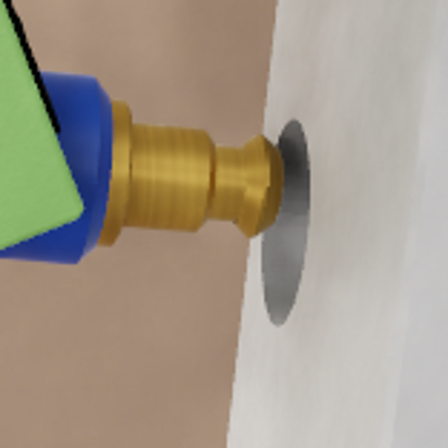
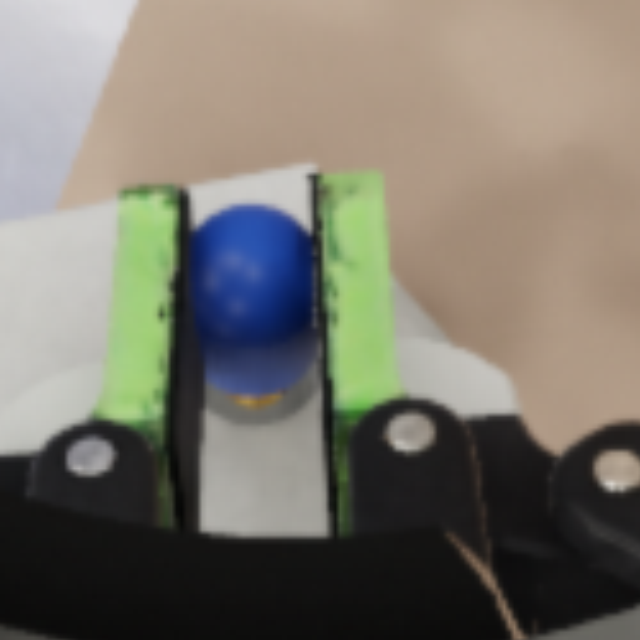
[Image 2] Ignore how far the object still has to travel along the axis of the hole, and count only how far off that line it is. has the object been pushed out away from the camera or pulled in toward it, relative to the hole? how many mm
pulled in toward the camera, 3 mm
